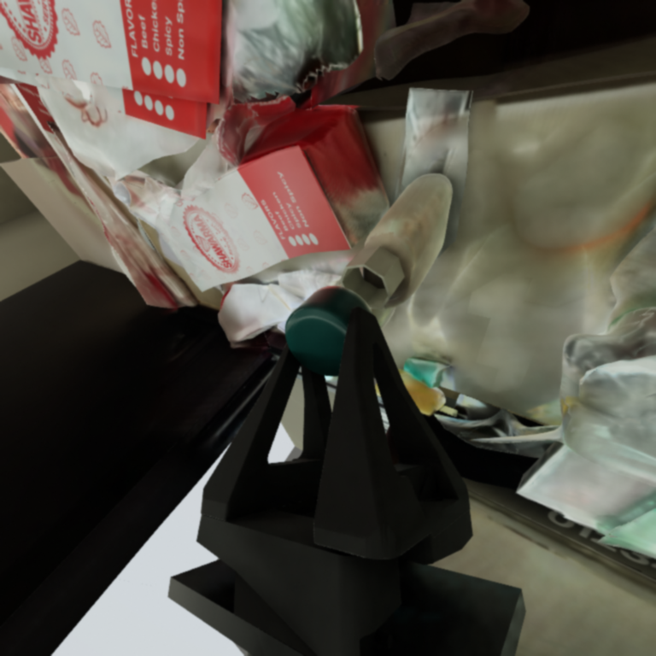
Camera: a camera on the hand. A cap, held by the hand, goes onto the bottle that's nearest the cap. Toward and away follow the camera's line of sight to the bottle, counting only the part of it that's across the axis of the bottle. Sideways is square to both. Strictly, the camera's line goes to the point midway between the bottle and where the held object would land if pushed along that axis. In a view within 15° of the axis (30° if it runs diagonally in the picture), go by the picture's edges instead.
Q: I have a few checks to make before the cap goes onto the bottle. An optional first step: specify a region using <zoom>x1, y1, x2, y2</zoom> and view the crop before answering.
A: <zoom>280, 240, 430, 390</zoom>
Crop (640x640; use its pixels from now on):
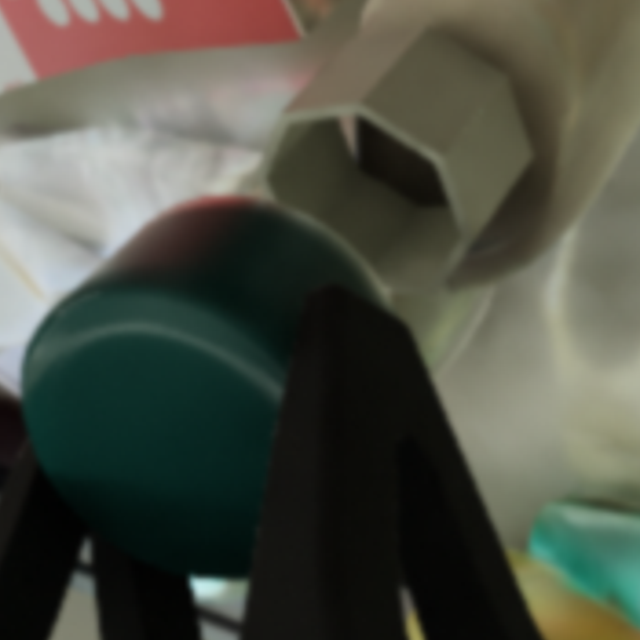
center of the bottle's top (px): [359, 206]
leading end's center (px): [252, 341]
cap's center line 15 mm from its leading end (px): [197, 411]
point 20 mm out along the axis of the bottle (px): [278, 305]
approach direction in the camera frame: [0.53, -0.65, 0.55]
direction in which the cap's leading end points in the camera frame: [0.41, -0.50, 0.76]

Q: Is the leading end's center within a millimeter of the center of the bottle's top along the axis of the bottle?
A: no
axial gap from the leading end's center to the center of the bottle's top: 26.3 mm
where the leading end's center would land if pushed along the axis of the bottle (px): [361, 208]

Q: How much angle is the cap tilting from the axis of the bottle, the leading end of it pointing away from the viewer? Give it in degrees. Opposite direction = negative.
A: 17

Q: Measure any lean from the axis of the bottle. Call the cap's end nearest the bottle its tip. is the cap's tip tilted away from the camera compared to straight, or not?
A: yes

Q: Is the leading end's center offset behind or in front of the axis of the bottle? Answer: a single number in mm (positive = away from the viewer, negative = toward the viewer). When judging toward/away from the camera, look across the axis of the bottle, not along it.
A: 0.1

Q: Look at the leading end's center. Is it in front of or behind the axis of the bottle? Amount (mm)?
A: 0.1 mm behind
